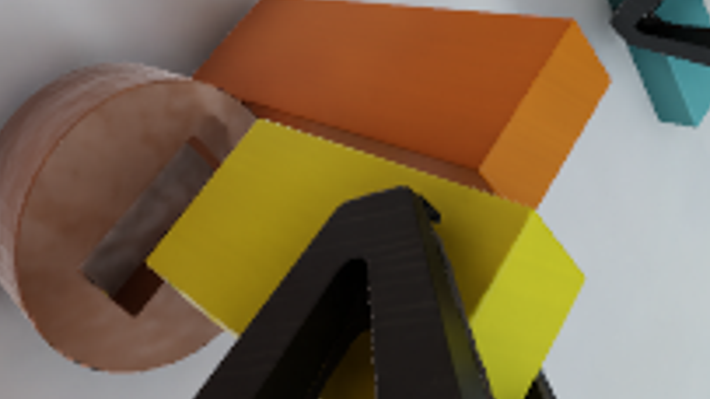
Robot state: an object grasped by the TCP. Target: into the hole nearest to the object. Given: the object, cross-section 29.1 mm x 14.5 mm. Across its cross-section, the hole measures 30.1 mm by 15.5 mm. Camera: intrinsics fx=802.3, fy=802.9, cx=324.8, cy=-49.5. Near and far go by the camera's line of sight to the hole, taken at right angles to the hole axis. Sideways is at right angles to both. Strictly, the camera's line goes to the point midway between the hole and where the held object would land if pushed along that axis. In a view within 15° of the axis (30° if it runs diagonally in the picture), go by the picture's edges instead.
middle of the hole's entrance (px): (164, 224)
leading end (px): (230, 211)
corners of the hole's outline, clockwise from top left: (193, 133), (242, 184), (134, 319), (76, 269)
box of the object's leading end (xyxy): [142, 116, 306, 311]
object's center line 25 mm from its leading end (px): (316, 258)
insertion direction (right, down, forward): [-0.58, 0.00, 0.81]
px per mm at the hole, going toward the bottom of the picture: 5.9
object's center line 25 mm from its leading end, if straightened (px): (315, 257)
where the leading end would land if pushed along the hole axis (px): (183, 185)
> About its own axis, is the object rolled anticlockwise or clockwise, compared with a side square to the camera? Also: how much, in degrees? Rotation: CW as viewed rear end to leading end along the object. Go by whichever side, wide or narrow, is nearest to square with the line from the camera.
13 deg clockwise
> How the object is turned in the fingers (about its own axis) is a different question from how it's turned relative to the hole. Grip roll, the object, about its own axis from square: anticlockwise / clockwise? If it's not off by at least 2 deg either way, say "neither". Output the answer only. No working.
neither
